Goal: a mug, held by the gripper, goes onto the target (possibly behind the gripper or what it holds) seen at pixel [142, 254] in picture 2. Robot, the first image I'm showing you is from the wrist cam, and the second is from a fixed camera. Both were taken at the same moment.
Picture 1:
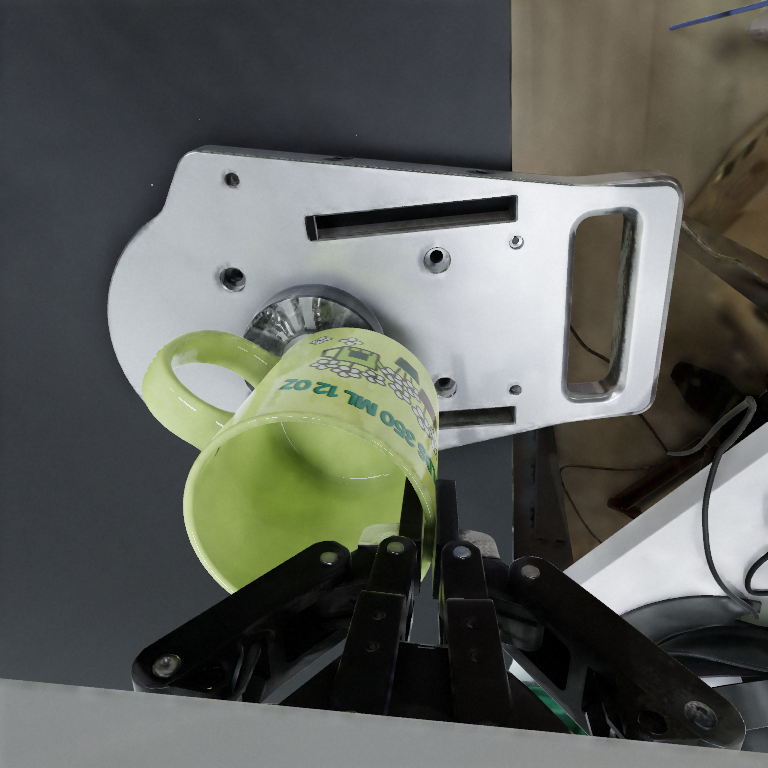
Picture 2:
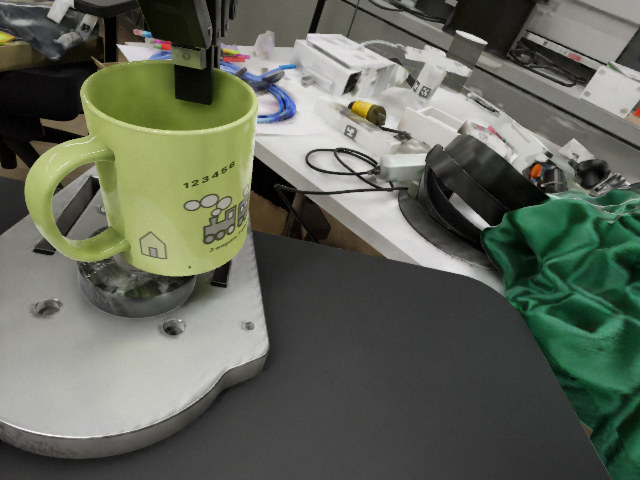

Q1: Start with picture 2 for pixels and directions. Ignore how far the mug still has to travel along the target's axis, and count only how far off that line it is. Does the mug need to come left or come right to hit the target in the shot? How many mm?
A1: Left, 22.4 mm
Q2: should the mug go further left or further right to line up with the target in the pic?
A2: further left
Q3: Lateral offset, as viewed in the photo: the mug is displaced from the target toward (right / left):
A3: Right
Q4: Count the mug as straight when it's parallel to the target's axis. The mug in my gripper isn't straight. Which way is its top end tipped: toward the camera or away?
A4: Toward the camera.
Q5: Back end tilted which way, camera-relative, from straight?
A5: Toward the camera.
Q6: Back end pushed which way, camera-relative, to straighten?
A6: Away from the camera.
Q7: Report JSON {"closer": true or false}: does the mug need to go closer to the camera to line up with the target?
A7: {"closer": true}
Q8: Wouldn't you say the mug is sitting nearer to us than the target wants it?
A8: No
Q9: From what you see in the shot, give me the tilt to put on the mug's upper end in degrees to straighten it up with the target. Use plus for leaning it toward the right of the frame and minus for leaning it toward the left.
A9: 8°
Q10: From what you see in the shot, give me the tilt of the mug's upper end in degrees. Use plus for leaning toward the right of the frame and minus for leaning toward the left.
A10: -8°
